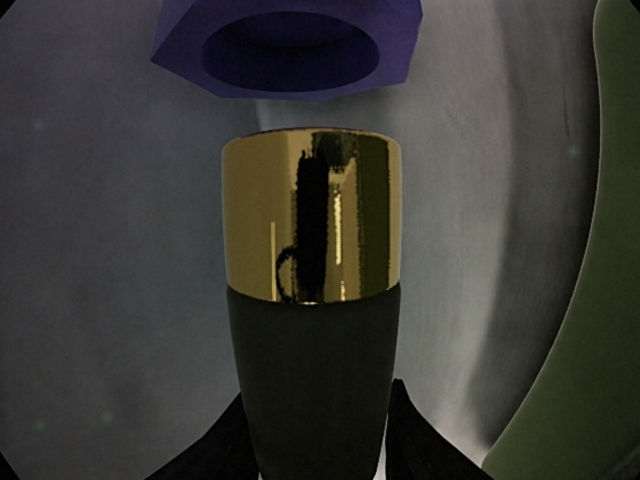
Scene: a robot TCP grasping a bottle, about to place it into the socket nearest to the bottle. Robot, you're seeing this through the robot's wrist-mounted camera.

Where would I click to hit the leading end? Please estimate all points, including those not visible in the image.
(311, 147)
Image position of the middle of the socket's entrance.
(289, 62)
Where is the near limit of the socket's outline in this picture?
(286, 11)
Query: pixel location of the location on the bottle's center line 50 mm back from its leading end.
(314, 334)
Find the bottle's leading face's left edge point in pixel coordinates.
(224, 151)
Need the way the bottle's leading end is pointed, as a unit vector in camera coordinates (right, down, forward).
[-0.01, -0.99, -0.15]
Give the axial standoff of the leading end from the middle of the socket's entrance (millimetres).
25.7 mm
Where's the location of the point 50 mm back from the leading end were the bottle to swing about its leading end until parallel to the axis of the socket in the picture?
(312, 332)
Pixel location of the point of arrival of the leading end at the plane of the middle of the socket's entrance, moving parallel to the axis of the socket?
(311, 57)
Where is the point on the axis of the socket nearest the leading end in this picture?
(288, 149)
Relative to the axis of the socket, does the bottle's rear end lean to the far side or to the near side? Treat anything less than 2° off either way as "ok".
ok
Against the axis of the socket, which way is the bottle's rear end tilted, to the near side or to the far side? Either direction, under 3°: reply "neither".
neither
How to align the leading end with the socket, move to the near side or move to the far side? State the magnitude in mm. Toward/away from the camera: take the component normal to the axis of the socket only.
far side, 3.1 mm
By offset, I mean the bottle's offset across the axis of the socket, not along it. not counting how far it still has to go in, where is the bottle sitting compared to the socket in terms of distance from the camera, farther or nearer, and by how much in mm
nearer, 3.1 mm
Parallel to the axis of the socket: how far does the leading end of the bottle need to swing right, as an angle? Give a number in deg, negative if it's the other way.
1
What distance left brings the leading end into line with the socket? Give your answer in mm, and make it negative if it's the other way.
5.9
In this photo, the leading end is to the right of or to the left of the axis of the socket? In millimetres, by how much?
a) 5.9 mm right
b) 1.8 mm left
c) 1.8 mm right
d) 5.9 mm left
a
